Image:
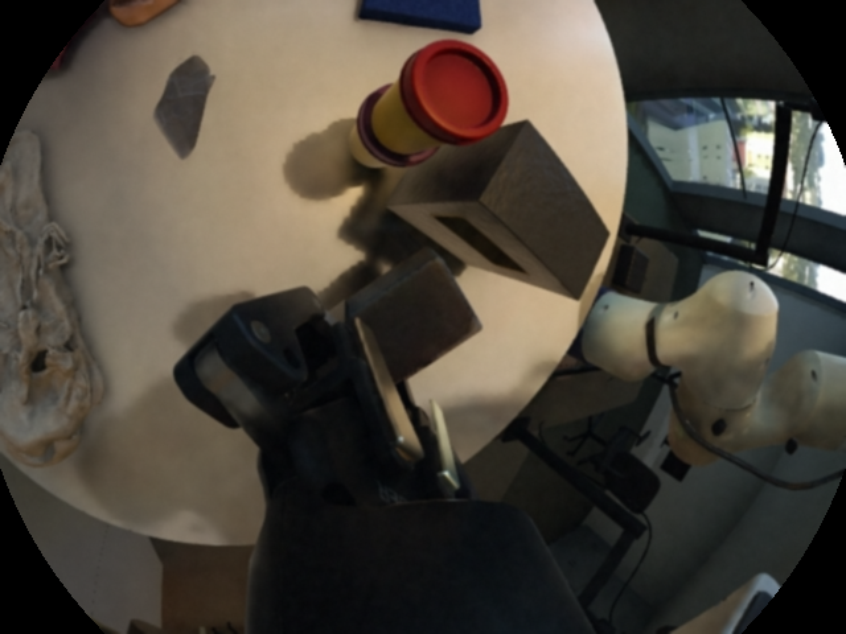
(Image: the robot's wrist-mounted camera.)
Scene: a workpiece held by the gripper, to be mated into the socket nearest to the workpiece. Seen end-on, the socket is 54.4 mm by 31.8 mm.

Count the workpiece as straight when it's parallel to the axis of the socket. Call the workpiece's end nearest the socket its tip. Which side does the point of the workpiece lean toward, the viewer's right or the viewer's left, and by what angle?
The viewer's right, 26°

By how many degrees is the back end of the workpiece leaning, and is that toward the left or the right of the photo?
26°, toward the left.

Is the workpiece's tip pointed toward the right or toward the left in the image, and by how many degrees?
Toward the right, 26°
